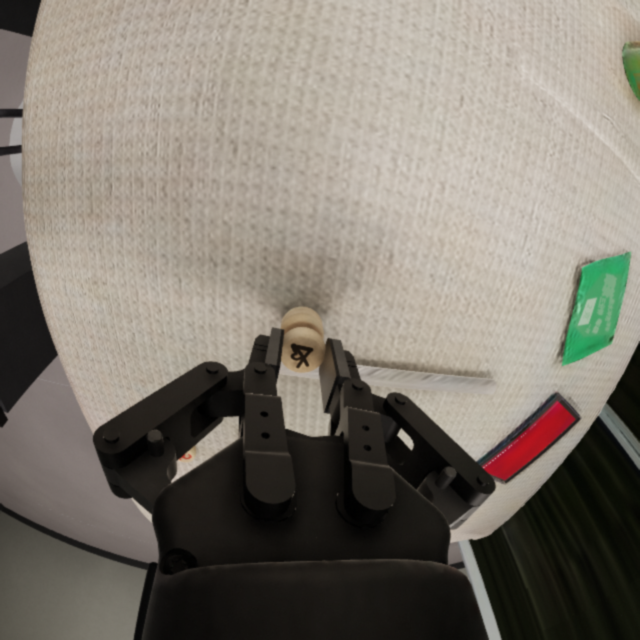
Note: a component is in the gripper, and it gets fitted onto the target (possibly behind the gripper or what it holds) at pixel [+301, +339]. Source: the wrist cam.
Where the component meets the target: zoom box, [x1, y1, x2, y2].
[260, 290, 360, 390]
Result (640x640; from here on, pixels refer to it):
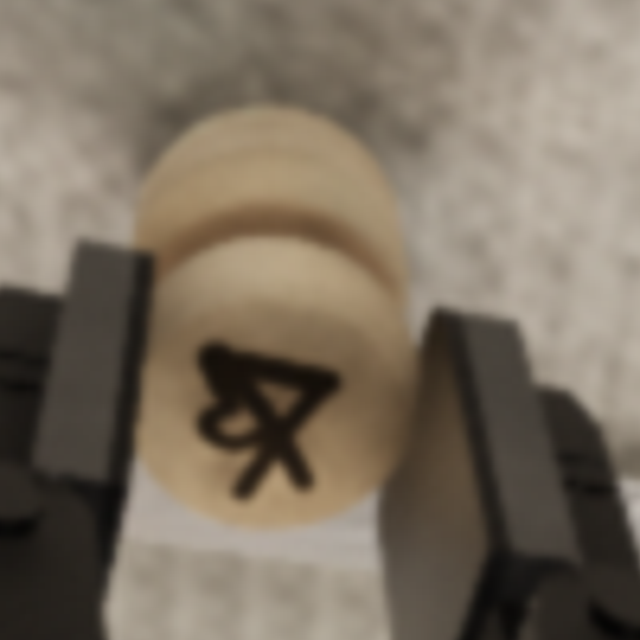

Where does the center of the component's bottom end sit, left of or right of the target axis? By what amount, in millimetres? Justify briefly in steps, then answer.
Leading end at (269, 350), target at (267, 318)
Gap along the axis ≈ 2.5 mm
Pushed straight on, it lands at (269, 335)
Its miss has a component of 1.8 px right
Scale that way ≈ 11.47 px/mm
Offset = 1.8 / 11.47 = 0.2 mm
Answer: Right, 0.2 mm

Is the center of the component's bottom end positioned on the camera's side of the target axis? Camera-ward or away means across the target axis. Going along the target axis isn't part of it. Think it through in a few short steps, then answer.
Leading end at (269, 350), target at (267, 318)
Gap along the axis ≈ 2.5 mm
Pushed straight on, it lands at (269, 335)
Its miss has a component of 16.8 px away from the camera
Scale that way ≈ 9.71 px/mm
Offset = 16.8 / 9.71 = 1.7 mm
Answer: No

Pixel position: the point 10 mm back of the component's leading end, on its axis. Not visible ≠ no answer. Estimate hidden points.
(269, 413)

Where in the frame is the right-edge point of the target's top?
(402, 317)

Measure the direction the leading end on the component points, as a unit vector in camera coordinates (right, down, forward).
[-0.06, -0.45, 0.89]

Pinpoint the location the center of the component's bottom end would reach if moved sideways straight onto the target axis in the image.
(267, 333)

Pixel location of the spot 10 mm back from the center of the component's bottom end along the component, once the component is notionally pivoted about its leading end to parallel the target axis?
(269, 416)

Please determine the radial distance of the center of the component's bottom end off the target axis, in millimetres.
1.7 mm
